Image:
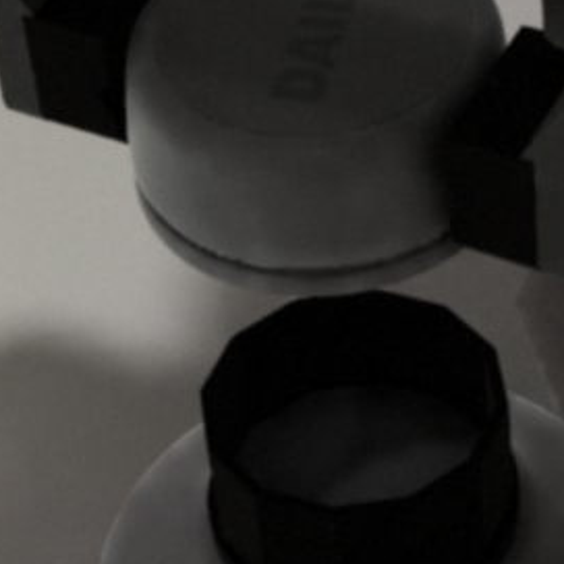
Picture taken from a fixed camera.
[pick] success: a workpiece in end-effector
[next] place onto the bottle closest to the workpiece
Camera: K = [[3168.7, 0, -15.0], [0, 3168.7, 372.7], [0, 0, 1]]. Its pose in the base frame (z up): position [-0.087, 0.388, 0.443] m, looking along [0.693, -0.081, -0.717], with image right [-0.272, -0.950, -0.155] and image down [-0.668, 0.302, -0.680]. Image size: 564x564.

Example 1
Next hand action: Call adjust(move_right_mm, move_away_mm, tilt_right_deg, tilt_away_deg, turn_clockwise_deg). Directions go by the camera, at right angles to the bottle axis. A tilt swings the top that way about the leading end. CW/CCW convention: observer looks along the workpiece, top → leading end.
adjust(0.3, -4.4, 0, 0, 0)

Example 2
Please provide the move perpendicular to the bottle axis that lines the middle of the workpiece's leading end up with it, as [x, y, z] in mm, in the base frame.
[-4.3, 1.0, 0.0]

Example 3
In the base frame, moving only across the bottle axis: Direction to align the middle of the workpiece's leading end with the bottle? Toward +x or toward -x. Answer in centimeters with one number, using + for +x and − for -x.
-0.4

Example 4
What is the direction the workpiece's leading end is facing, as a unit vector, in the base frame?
[0.00, 0.01, -1.00]

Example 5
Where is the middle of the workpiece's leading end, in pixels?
(324, 164)

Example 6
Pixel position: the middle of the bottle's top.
(352, 398)

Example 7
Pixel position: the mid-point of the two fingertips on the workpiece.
(322, 165)

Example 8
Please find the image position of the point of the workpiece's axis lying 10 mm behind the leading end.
(318, 93)

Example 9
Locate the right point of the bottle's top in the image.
(507, 382)

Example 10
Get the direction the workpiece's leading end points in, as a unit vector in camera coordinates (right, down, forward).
[0.15, 0.68, 0.71]

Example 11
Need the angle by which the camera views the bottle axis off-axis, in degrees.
43

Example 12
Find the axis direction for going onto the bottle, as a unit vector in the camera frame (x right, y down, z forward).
[0.15, 0.68, 0.72]

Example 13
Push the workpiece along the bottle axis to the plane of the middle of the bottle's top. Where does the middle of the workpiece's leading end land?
(347, 369)

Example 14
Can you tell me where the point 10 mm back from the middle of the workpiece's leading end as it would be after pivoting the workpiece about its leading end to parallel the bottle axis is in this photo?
(317, 93)

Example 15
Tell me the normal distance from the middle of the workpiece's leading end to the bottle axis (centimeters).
0.4

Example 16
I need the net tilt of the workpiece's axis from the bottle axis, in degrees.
1
